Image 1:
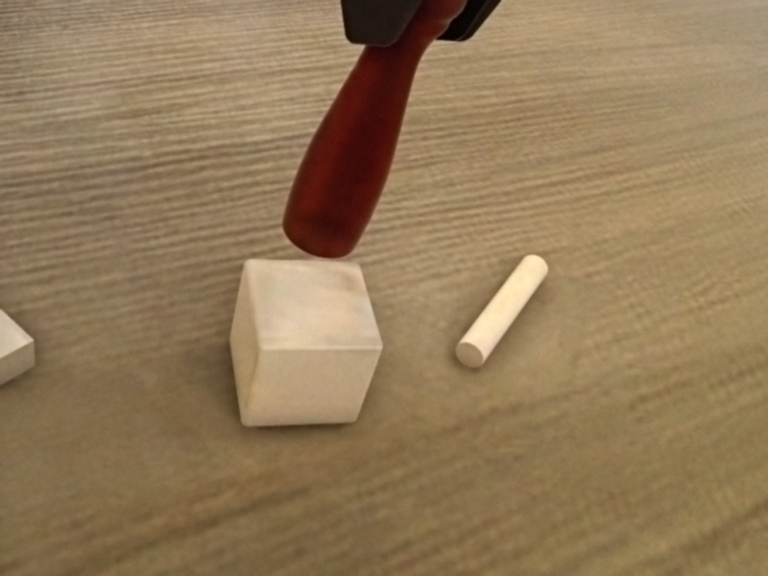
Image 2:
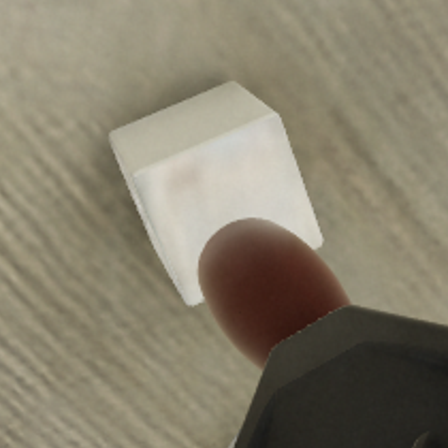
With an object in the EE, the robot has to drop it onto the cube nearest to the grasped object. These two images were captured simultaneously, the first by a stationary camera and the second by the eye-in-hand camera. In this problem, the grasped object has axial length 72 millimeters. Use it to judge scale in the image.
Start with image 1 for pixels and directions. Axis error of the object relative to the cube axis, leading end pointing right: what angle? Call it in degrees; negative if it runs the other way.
-6
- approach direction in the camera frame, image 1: [-0.23, 0.71, 0.67]
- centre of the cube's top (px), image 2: (234, 214)
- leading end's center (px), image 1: (318, 234)
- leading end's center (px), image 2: (248, 267)
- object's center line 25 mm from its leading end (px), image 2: (290, 319)
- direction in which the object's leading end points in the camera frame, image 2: [-0.29, -0.05, 0.95]
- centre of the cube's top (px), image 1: (312, 299)

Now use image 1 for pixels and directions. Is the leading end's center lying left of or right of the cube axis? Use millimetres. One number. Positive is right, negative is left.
-2.4

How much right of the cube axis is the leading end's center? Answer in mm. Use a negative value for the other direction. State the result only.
-2.4
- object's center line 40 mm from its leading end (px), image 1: (377, 85)
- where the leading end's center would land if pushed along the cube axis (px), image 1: (305, 289)
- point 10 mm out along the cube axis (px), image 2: (250, 234)

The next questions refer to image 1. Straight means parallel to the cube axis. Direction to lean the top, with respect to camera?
Toward the camera.

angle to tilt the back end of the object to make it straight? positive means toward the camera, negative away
+3°
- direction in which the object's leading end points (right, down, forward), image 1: [-0.34, 0.72, 0.61]
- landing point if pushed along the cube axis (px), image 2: (219, 228)
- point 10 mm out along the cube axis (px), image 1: (320, 269)

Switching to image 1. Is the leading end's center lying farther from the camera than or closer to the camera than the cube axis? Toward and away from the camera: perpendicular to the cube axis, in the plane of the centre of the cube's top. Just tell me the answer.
farther

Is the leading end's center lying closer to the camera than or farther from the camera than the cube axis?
farther
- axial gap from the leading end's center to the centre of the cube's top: 17.8 mm

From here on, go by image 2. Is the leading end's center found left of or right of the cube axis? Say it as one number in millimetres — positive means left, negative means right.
2.9

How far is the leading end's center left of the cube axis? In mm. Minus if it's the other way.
2.9

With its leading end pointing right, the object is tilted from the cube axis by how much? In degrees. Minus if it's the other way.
3

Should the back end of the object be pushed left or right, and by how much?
Right, 3°
